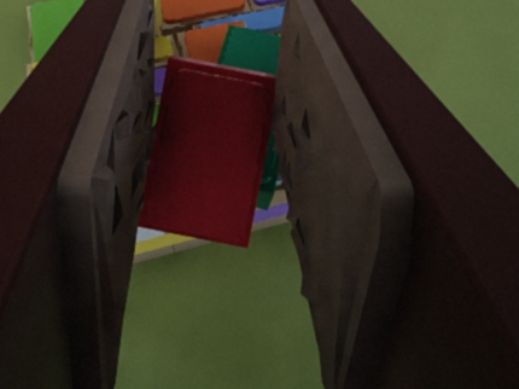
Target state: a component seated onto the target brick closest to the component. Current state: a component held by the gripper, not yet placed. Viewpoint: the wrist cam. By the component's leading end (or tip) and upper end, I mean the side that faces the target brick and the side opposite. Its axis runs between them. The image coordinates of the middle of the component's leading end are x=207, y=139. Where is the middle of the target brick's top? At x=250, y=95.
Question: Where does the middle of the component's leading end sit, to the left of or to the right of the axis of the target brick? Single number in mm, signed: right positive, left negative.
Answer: -6.2
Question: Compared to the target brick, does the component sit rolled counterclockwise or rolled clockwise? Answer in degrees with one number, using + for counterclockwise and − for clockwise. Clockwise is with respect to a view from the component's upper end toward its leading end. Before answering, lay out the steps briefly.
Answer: Across its leading end, its midline runs from x=158, y=129 to x=257, y=149
Matched to the target brick, that would run from x=159, y=125 to x=256, y=153
So it's rolled about 5° counterclockwise
So: +5
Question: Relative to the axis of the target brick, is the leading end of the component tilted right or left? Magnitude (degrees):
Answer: 4 deg left
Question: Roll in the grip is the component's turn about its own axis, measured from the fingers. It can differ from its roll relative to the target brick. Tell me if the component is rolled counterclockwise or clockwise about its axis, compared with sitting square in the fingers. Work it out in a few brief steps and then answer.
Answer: Across its leading end, its midline runs from x=158, y=129 to x=257, y=149
Square in the fingers, that would run from x=157, y=138 to x=258, y=140
So it's rolled about 9° clockwise
So: Clockwise
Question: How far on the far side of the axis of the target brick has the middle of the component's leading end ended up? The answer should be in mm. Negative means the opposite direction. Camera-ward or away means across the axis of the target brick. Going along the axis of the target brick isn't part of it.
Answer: -13.2
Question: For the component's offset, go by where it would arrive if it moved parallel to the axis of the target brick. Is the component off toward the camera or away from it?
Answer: toward
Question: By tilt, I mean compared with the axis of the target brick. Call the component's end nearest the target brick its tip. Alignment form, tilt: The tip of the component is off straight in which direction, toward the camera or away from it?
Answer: The tip is off straight by 34° away from the camera.
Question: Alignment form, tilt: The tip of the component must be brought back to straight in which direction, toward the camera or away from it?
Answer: The tip must be brought back 34° toward the camera.
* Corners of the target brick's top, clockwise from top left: x=233, y=23, x=301, y=39, x=271, y=183, x=191, y=160
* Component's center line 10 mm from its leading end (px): x=208, y=153
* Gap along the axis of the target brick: 8.5 mm
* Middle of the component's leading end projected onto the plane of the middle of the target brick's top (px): x=206, y=159
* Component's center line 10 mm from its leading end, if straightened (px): x=209, y=111
